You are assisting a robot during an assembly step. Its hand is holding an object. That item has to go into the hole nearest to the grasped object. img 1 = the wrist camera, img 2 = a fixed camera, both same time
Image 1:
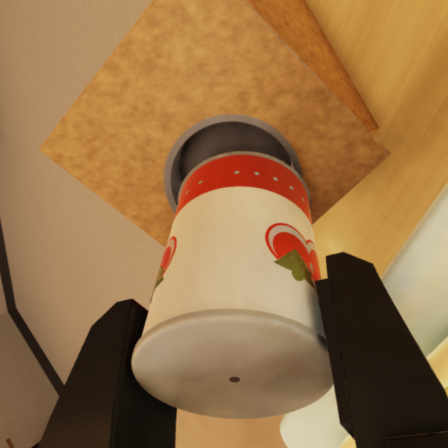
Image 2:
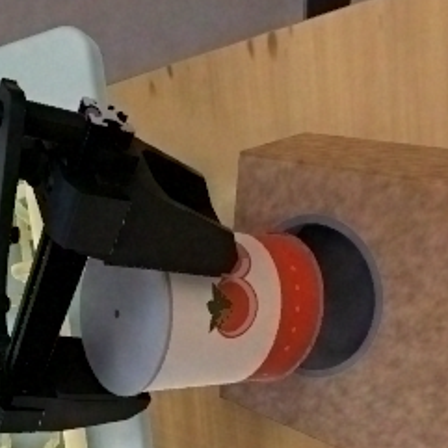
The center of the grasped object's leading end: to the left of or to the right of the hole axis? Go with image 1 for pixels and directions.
Right

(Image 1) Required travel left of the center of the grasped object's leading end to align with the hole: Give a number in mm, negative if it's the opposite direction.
5.0

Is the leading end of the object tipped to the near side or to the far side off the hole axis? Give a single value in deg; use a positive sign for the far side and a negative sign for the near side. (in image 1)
-17

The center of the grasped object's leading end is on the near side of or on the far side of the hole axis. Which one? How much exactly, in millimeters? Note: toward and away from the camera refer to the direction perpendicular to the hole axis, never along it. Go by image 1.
3.3 mm to the far side

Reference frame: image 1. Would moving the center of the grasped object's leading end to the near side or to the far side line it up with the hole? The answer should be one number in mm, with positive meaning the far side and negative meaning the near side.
-3.3
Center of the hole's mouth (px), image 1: [233, 183]
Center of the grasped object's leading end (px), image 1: [244, 207]
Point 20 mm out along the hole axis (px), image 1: [229, 204]
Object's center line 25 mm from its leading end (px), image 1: [241, 262]
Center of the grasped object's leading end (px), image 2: [267, 309]
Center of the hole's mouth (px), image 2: [308, 300]
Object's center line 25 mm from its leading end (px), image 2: [209, 311]
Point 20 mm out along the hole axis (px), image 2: [271, 319]
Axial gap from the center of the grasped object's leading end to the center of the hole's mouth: 13.7 mm
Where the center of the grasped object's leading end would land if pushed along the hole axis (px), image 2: [293, 297]
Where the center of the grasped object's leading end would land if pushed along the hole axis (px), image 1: [245, 193]

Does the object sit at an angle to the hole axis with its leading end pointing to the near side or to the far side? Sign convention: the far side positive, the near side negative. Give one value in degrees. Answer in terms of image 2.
-1

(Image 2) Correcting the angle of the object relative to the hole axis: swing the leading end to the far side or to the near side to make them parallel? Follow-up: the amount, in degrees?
1 degree to the far side
